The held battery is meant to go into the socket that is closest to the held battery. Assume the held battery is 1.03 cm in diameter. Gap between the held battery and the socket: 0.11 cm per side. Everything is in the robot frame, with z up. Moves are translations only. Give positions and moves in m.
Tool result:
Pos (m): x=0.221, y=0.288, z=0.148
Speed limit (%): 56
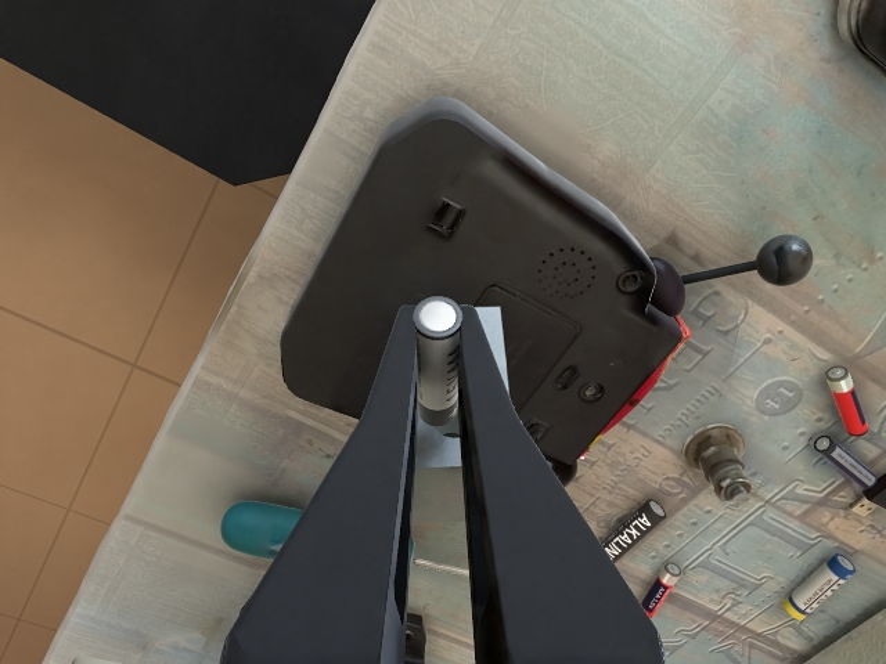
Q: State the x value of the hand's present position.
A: 0.221 m
